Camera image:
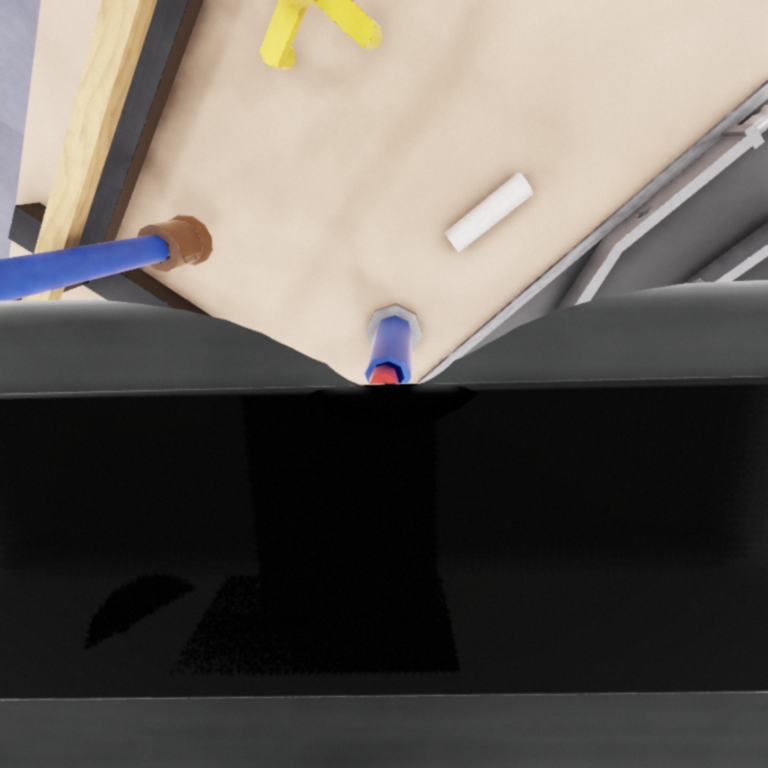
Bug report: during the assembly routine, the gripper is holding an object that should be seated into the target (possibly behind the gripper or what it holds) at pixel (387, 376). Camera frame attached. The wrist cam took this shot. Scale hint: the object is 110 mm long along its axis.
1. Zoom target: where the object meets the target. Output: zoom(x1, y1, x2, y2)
zoom(320, 340, 420, 440)
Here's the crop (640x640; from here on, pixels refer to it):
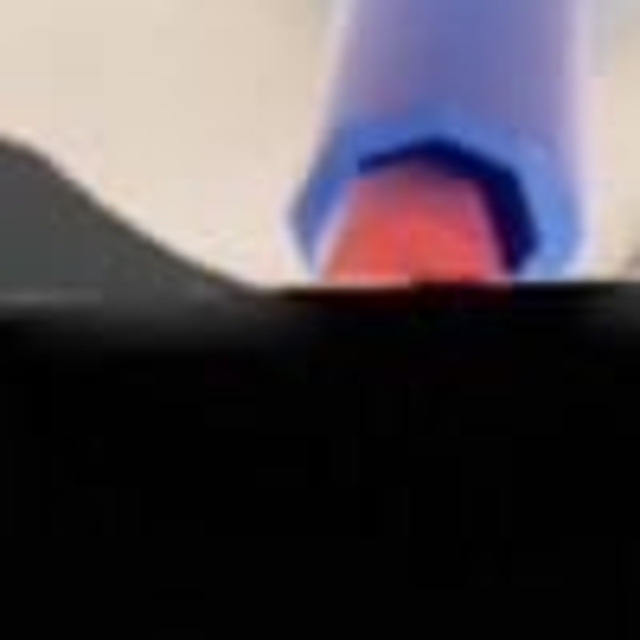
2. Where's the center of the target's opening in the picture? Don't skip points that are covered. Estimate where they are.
(434,231)
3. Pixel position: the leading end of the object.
(408,243)
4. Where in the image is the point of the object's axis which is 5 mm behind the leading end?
(408,257)
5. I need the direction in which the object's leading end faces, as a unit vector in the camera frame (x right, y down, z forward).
[0.00, -0.30, 0.95]
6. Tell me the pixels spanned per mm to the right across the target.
9.2
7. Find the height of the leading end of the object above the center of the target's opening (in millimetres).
2.8 mm
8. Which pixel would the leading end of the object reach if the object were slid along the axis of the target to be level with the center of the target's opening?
(410,231)
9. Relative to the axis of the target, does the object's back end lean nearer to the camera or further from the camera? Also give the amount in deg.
nearer, 13 degrees
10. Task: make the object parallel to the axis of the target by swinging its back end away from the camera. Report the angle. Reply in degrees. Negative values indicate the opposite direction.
13
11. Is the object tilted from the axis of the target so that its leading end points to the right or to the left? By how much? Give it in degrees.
left, 3 degrees
